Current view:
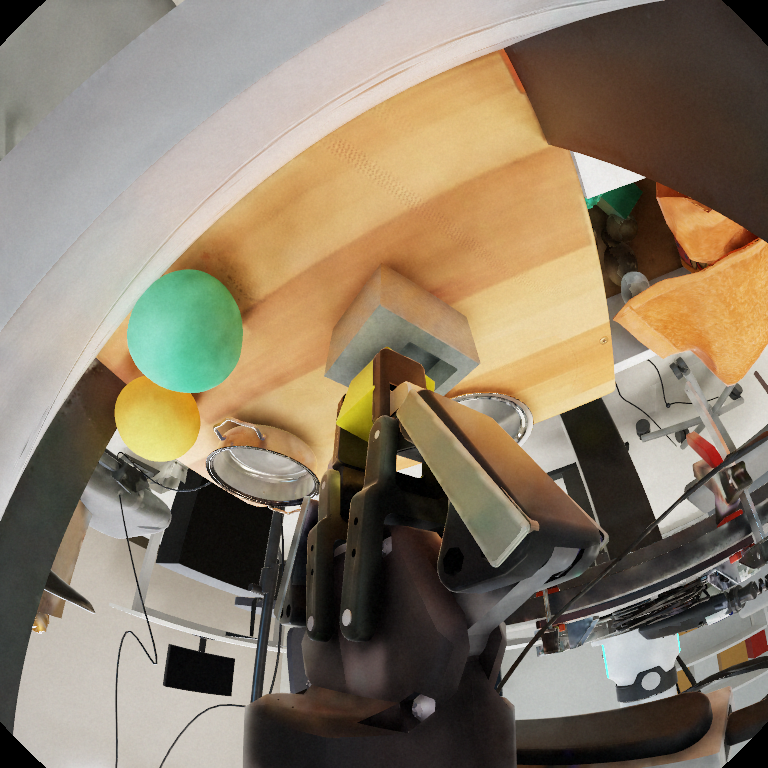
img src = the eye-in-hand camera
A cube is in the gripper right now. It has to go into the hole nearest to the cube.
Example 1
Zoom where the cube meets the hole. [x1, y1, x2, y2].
[300, 240, 540, 480]
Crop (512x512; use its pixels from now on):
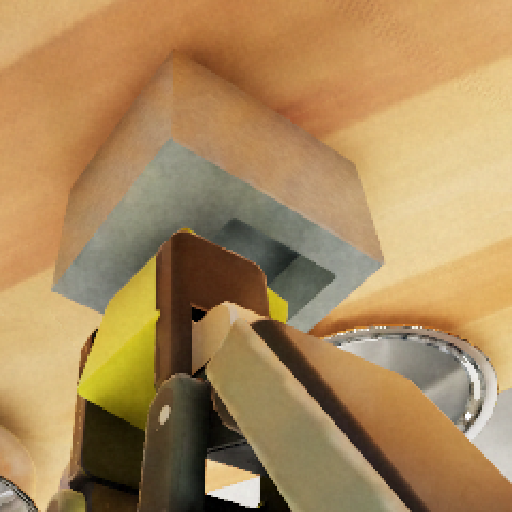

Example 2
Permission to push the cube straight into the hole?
No. Swing the cube's tail end 9° right and 6° farther from the camera, pivoting on its leading end. Roll it 3° counterclockwise, as seen from its tail end. Shift the cube 11.4 mm right and 4.6 mm farther from the camera. Then slide it straight in.

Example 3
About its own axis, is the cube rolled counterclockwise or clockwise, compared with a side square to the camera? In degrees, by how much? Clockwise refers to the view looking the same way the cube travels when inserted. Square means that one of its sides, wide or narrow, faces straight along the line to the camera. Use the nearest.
clockwise, 29°

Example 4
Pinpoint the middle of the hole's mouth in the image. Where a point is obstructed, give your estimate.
[246, 288]

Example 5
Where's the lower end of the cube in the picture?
[196, 301]

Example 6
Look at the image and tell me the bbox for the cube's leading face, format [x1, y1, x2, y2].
[107, 223, 290, 369]

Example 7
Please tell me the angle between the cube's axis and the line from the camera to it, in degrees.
40°

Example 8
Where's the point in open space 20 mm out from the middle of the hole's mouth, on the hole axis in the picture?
[251, 352]

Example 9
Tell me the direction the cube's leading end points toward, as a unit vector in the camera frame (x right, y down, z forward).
[0.16, -0.63, 0.76]

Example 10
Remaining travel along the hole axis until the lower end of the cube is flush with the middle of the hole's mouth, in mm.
8.2 mm

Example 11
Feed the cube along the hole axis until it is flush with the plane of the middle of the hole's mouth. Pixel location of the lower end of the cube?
[196, 276]
